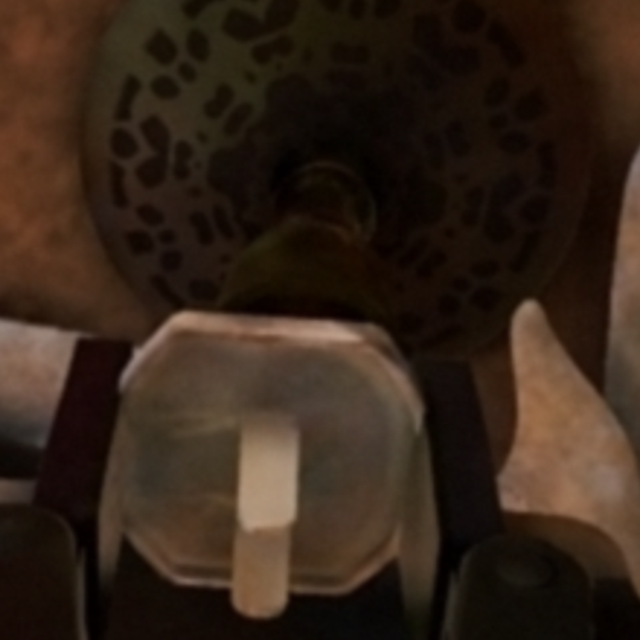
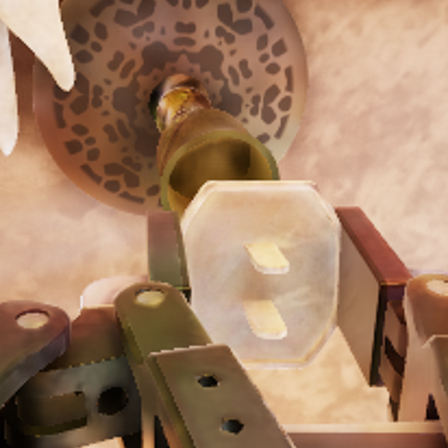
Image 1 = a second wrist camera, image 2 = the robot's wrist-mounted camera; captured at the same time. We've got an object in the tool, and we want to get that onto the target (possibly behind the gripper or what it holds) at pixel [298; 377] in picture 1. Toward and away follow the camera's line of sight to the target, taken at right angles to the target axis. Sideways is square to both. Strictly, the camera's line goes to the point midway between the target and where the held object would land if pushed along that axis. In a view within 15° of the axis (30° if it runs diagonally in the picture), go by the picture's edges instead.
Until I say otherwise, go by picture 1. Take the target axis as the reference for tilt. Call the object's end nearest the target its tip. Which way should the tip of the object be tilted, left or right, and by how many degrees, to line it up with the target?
Right, 4.8 degrees
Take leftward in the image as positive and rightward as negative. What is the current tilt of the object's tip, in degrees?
4.8°
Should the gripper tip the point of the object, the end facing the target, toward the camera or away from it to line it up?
Away from it
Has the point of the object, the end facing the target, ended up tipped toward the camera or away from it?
Toward the camera
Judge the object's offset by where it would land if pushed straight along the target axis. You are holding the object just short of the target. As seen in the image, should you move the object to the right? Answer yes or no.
Yes
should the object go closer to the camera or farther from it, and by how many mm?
farther from the camera, 6 mm
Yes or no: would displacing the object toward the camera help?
No
